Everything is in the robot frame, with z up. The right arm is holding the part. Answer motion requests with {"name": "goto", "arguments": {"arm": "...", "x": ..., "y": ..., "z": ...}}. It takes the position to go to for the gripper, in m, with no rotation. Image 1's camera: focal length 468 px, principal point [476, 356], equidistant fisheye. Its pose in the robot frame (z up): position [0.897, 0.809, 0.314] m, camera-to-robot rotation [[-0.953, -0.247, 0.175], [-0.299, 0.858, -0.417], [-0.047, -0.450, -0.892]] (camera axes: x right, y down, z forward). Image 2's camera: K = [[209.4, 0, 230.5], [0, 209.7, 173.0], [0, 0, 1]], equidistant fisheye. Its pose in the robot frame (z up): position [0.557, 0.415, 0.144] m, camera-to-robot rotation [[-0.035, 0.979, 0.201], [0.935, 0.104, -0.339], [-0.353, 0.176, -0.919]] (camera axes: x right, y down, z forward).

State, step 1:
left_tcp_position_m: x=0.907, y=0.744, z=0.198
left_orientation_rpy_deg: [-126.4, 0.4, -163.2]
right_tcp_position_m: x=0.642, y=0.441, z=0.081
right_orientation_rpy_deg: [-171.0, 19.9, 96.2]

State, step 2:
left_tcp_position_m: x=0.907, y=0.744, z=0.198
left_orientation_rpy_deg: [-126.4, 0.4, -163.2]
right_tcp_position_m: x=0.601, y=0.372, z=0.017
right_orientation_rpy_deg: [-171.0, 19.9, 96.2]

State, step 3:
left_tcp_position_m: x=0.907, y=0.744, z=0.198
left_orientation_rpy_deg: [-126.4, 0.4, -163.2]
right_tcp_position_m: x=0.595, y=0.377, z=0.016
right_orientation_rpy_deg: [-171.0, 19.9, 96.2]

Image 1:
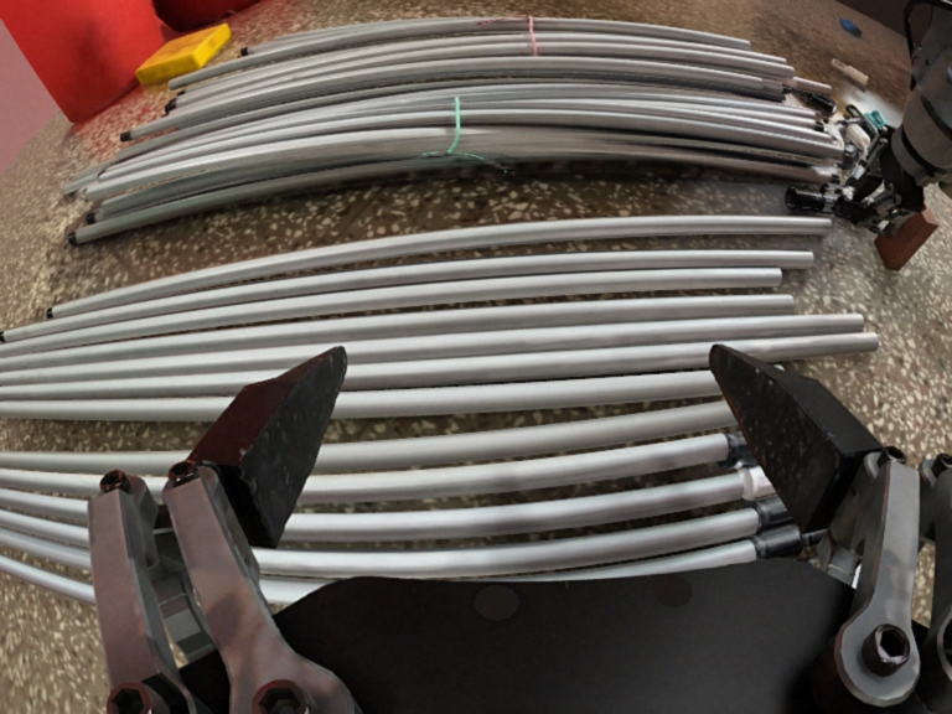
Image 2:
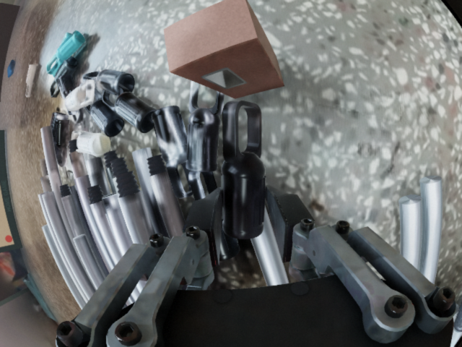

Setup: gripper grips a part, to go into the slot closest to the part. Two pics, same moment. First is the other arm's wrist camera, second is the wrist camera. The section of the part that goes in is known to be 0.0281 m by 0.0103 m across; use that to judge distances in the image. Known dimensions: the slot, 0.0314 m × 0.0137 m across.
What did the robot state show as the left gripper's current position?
x=0.907, y=0.744, z=0.198
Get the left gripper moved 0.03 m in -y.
{"name": "goto", "arguments": {"arm": "left", "x": 0.907, "y": 0.714, "z": 0.198}}
